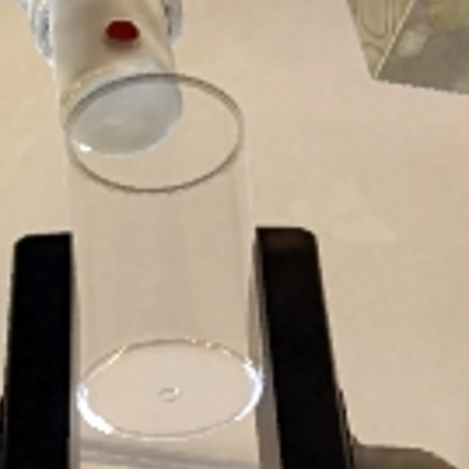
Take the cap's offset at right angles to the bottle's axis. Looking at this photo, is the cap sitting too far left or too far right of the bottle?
It's sitting too far right.
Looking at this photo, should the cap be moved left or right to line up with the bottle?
It should be moved left.
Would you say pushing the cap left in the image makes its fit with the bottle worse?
No
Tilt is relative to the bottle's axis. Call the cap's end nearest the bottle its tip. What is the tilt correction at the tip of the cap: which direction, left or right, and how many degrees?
Left, 4°
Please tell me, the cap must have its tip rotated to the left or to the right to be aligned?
To the left.
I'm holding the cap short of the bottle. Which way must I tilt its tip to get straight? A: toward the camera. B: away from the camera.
B
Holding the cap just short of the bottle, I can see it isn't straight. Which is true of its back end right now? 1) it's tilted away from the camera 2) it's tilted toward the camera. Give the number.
1
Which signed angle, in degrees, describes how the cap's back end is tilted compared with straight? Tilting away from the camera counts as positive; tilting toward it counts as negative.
+5°
